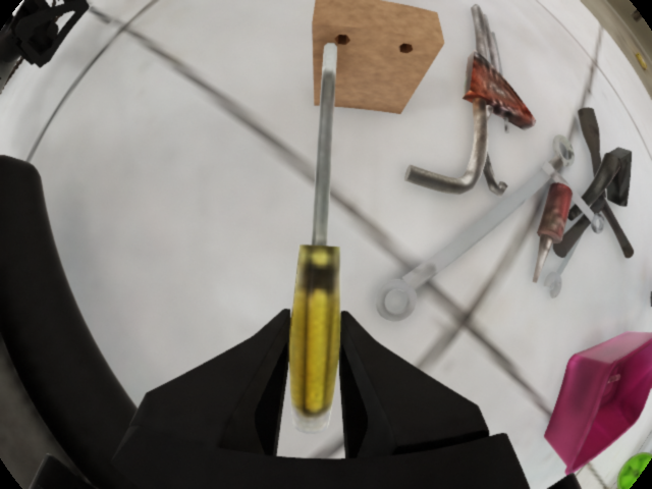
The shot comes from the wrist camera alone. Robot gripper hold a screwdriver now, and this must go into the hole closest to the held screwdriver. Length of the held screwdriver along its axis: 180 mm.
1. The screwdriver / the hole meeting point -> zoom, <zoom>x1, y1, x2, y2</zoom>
<zoom>270, 10, 380, 120</zoom>
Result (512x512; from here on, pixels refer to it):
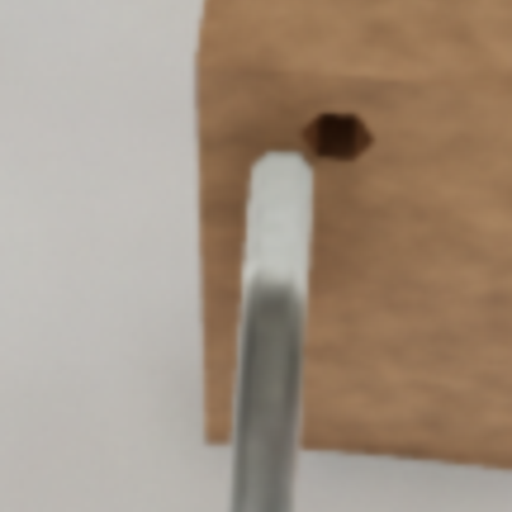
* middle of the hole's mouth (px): [337, 137]
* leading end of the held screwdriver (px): [282, 168]
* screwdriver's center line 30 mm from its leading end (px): [267, 385]
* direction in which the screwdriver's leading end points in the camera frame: [0.06, -1.00, 0.03]
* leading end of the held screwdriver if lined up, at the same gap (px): [337, 149]
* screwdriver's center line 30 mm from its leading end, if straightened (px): [266, 388]
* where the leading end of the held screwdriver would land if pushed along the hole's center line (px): [283, 156]

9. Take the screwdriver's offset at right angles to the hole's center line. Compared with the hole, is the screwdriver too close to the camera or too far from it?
Too far

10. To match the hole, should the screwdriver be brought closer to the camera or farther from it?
Closer

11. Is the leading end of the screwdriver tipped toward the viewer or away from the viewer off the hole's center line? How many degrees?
away, 1.1 degrees

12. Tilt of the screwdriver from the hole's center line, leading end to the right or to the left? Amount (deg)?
left, 0.3 degrees
